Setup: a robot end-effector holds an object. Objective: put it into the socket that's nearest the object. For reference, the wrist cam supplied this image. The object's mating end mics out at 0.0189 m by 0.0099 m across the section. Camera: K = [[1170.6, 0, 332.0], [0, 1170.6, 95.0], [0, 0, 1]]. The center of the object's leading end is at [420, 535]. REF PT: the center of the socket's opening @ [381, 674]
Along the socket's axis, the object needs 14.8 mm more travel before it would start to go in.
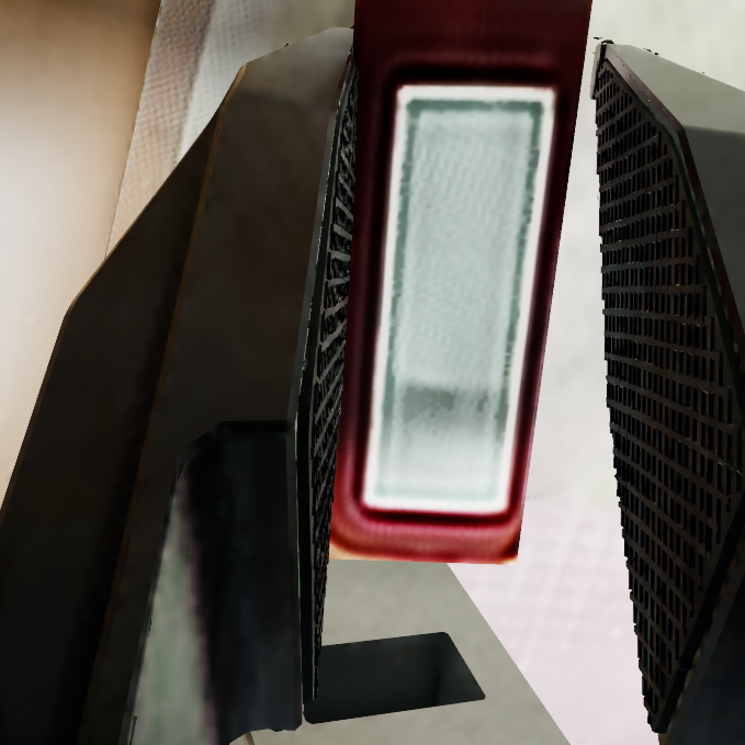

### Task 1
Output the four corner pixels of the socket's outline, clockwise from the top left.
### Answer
[276, 651], [446, 631], [489, 699], [307, 724]
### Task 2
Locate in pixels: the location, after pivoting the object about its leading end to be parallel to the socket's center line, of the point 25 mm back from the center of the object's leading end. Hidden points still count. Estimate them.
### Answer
[458, 307]
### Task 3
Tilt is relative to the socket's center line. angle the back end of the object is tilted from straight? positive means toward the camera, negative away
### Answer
+11°
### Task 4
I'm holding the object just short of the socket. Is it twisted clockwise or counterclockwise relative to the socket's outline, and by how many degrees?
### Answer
Clockwise, 23 degrees.
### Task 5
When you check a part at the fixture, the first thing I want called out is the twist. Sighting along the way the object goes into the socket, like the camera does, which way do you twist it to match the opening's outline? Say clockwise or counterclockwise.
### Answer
counterclockwise
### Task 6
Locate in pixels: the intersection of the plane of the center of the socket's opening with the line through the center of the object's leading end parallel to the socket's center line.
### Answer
[400, 661]
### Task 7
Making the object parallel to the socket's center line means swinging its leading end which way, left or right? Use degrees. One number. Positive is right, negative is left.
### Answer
-4
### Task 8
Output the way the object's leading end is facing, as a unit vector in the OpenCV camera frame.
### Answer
[-0.03, 0.93, 0.38]
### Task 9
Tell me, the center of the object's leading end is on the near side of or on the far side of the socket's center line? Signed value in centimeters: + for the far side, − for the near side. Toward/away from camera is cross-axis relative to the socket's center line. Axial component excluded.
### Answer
+0.3
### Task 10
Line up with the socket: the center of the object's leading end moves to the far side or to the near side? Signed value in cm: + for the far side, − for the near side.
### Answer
-0.3
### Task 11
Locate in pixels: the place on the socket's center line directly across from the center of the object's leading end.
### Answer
[402, 546]
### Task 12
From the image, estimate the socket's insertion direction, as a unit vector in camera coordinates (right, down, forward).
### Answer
[-0.13, 0.97, 0.21]
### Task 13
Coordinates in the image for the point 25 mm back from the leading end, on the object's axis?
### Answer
[437, 327]
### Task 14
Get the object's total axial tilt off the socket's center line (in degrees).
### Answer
11
